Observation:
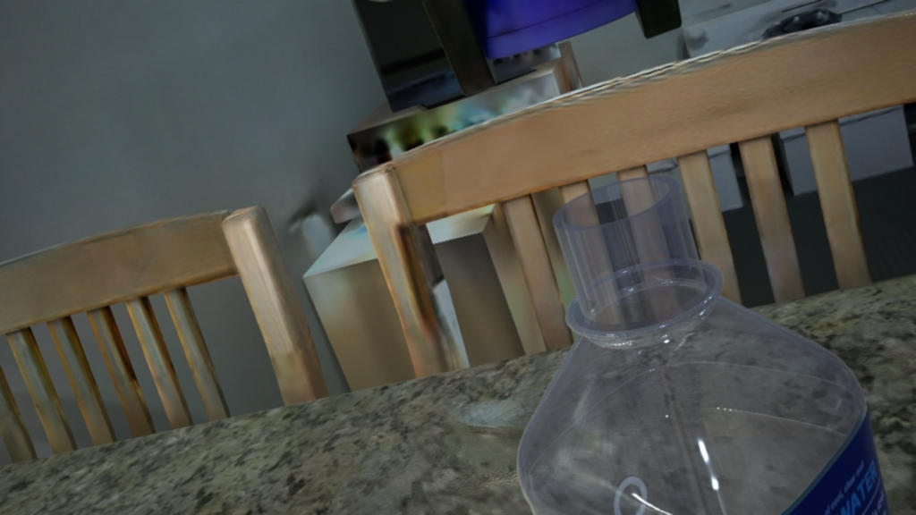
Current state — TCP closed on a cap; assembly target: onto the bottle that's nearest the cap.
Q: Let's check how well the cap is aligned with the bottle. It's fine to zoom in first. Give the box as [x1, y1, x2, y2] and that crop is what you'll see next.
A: [460, 0, 830, 370]
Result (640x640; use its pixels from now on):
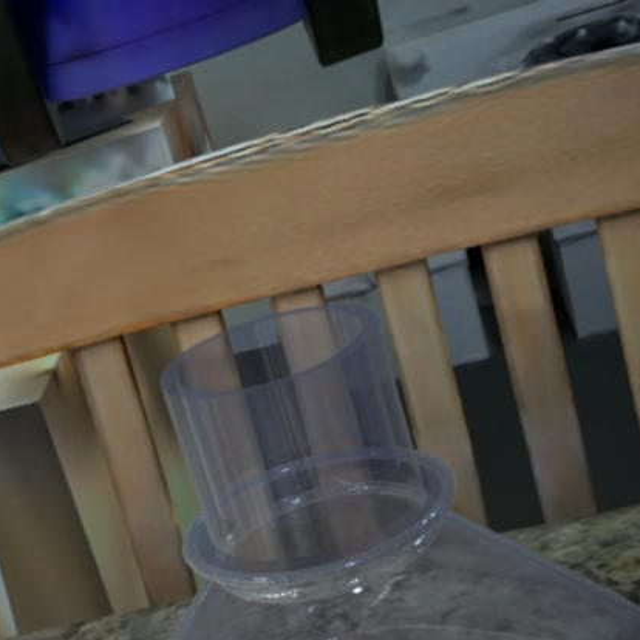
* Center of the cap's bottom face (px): (178,55)
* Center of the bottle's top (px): (267,349)
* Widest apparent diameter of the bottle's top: 228 px
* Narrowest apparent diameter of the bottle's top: 70 px
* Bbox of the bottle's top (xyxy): [159, 304, 379, 398]
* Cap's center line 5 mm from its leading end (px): (165,11)
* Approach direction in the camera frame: [0.33, 0.89, 0.32]
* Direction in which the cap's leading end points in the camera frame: [0.32, 0.90, 0.28]
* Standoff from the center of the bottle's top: 33.0 mm
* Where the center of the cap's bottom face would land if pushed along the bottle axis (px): (260,325)

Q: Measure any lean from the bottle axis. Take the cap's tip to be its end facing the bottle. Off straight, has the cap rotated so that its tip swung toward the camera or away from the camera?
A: Toward the camera

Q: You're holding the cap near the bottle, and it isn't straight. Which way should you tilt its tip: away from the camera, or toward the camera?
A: away

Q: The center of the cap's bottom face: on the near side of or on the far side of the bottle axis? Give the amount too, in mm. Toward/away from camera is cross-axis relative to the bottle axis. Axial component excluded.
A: Far side, 9.4 mm

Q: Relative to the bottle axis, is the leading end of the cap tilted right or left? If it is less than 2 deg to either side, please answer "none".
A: none
